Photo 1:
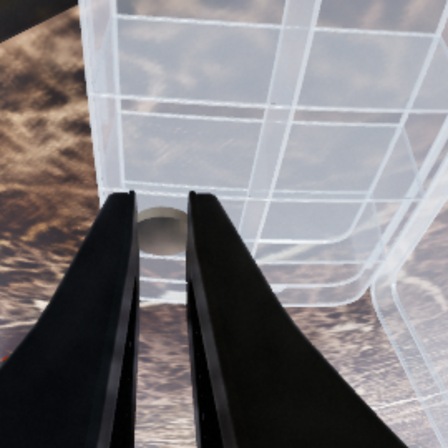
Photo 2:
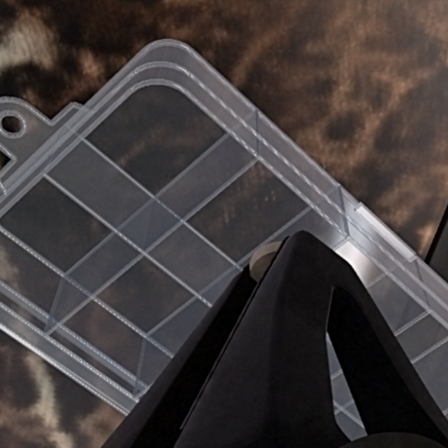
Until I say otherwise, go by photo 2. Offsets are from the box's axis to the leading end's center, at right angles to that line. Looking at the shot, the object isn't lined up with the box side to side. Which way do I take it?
Right
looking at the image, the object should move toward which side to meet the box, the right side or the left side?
the right side
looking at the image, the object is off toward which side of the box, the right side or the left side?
the left side
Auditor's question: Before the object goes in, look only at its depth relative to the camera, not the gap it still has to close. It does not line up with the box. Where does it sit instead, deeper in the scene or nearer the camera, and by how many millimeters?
Nearer the camera, 17.0 mm
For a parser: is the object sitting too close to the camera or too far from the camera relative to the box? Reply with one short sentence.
It is too close to the camera.
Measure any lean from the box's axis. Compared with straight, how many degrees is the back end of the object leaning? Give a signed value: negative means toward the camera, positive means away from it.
+8°
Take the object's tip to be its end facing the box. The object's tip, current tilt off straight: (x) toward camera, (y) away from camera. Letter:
x
